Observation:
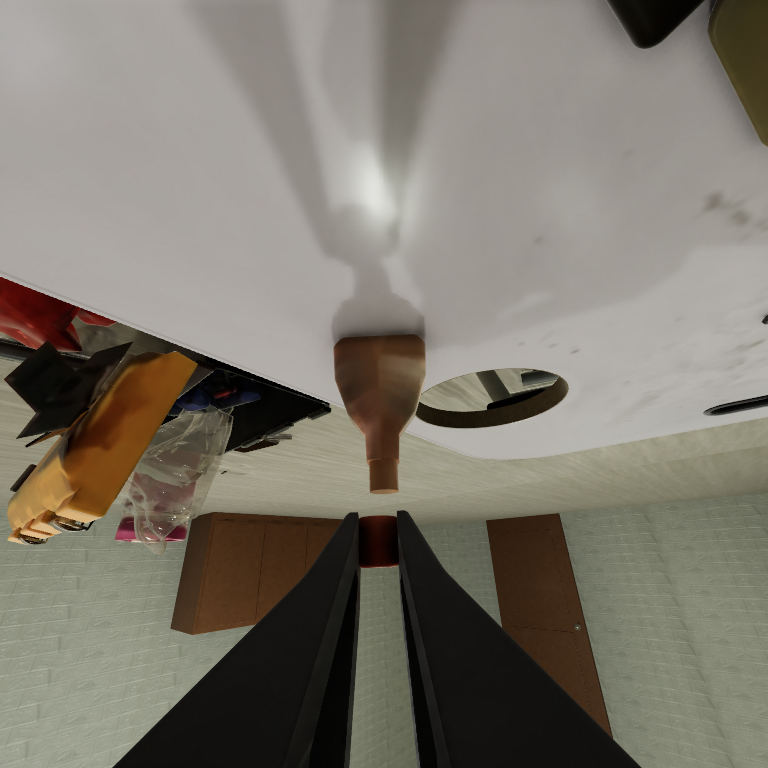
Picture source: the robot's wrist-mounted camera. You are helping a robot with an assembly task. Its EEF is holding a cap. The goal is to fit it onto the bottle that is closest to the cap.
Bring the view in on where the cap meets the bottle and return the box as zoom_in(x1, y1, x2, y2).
zoom_in(340, 480, 450, 590)
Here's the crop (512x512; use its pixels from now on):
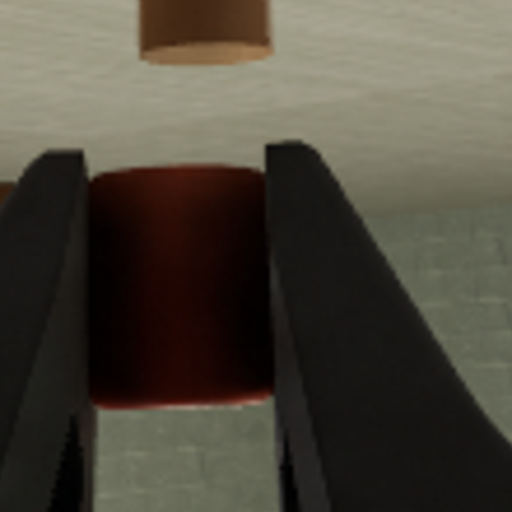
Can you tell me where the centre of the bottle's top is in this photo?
x=206, y=55
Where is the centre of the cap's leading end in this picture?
x=176, y=173
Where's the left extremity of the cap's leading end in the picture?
x=79, y=177
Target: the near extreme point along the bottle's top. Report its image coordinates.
x=206, y=43
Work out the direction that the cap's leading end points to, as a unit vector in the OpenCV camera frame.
[-0.04, -0.89, 0.45]
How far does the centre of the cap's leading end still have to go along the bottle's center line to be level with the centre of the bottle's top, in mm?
7.6 mm
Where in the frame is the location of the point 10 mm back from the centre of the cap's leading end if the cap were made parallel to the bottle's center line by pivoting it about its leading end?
x=180, y=344
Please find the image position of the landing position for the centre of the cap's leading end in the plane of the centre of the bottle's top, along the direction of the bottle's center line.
x=173, y=52
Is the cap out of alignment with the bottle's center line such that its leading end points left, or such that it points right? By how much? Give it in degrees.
0°
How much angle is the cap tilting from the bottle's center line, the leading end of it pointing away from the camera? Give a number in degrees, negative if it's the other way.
0
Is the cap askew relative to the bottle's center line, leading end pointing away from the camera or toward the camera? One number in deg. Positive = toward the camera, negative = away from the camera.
0
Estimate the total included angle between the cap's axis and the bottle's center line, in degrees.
0°
